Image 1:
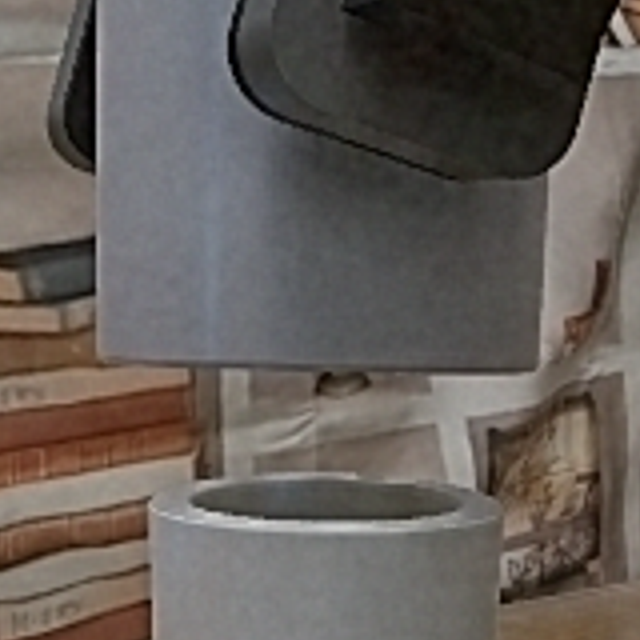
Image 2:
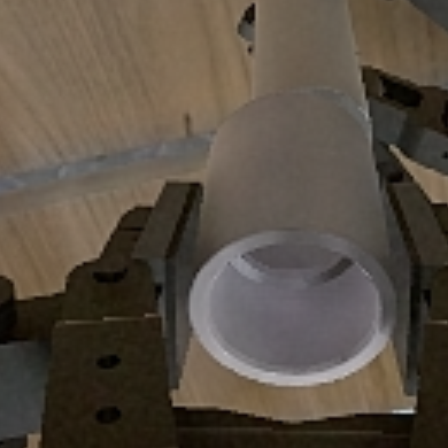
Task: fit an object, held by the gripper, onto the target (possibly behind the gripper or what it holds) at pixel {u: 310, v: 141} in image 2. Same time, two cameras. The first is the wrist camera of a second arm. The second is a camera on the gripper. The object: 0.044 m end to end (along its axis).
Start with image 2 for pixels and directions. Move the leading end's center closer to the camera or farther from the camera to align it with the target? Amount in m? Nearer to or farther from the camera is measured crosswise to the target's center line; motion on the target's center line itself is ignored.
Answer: 0.0018 m farther
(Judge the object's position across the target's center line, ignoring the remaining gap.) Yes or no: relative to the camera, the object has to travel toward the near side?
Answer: No
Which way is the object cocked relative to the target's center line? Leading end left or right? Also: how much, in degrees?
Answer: 1° right
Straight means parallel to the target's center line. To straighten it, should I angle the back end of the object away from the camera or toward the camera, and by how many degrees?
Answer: Away from the camera, 2 degrees
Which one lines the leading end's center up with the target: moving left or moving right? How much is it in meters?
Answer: 0.0044 m right
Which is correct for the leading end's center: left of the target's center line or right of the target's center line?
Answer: left
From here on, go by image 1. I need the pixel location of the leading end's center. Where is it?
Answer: (318, 360)
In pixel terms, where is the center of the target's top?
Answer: (325, 496)
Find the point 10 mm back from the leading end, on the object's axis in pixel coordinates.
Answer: (321, 235)
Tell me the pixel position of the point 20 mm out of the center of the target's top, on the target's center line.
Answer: (326, 236)
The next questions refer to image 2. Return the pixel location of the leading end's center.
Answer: (290, 162)
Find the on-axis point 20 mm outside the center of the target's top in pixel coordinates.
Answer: (314, 197)
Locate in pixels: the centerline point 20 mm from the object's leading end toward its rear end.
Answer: (291, 222)
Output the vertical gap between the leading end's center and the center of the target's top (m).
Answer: 0.0102
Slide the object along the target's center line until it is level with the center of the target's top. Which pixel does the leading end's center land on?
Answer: (290, 135)
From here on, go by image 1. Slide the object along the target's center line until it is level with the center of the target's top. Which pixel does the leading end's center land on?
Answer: (317, 486)
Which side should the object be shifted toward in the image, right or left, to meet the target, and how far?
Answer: Right, 0.6 mm
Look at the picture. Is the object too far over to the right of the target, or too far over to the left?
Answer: left
